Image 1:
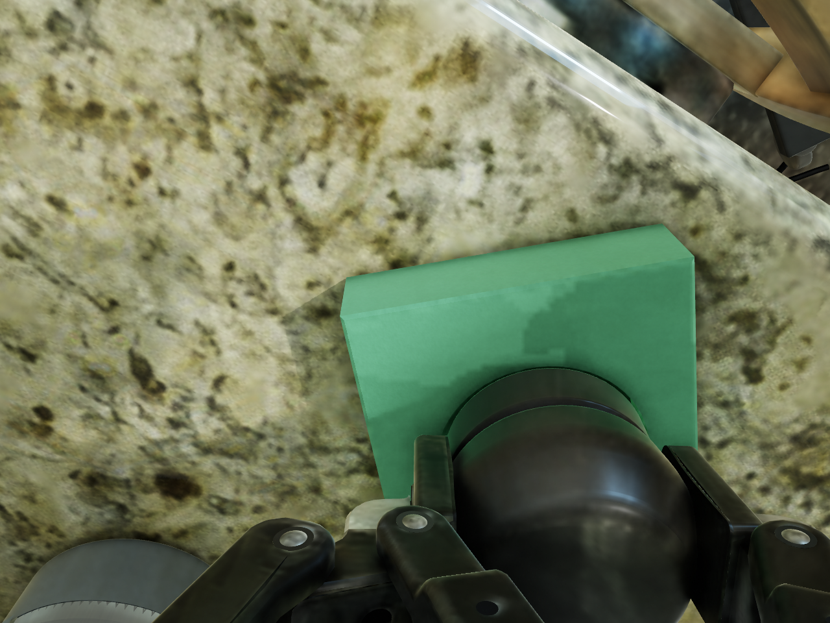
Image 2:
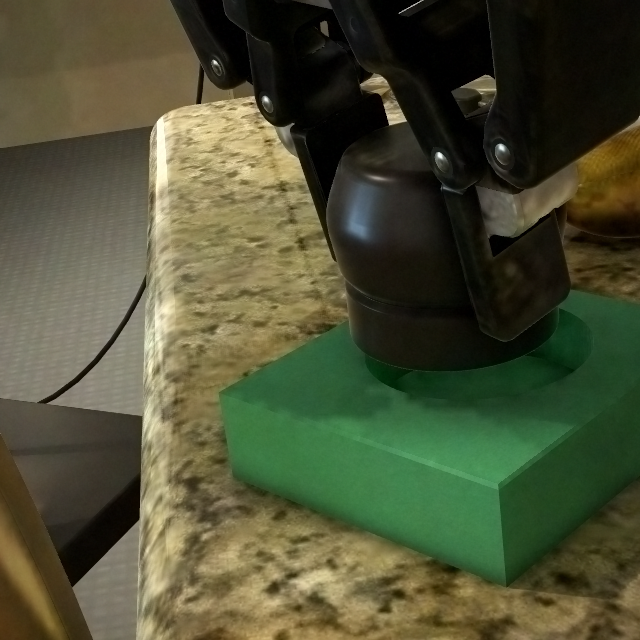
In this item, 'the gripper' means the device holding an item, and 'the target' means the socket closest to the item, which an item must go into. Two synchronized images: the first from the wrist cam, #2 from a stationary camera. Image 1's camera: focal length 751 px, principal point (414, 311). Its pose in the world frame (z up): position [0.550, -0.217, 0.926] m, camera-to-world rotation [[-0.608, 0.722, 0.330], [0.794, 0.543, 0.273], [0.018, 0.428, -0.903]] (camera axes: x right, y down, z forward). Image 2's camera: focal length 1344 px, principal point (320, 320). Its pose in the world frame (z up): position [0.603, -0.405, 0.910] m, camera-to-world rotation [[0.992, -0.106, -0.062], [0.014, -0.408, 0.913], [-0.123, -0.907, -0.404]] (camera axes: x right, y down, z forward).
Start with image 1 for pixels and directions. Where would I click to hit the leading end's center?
(544, 454)
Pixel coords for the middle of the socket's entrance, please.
(542, 460)
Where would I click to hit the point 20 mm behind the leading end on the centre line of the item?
(557, 512)
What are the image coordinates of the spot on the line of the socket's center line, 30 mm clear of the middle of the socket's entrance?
(567, 545)
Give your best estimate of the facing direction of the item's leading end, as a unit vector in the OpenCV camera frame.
[0.01, -0.43, 0.90]
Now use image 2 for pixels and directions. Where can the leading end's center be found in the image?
(453, 324)
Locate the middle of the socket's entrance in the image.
(477, 345)
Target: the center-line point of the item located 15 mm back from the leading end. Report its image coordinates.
(449, 264)
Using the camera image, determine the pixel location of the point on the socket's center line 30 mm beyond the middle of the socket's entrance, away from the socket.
(467, 225)
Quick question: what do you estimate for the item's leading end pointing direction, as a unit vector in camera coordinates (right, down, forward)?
[0.10, 0.90, 0.42]
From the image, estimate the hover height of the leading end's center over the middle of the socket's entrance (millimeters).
9.1 mm
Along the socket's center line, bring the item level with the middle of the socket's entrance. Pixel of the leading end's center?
(457, 360)
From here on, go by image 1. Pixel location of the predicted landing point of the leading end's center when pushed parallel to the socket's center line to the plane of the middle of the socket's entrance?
(537, 432)
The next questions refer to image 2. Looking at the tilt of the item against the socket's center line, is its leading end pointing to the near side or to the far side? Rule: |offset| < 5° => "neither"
neither
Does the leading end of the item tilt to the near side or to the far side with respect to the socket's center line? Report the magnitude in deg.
Far side, 1°
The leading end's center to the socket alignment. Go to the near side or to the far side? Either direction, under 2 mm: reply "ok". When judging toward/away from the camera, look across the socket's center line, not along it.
Far side
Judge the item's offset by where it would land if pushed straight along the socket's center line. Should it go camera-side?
No.
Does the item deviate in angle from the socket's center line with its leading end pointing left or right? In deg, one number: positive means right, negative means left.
-1
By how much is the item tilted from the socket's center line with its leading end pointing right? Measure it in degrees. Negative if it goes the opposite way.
-1
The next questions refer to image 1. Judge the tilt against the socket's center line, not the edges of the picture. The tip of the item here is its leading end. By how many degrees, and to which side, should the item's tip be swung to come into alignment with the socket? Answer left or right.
2 degrees, left
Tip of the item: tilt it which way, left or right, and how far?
2° to the left
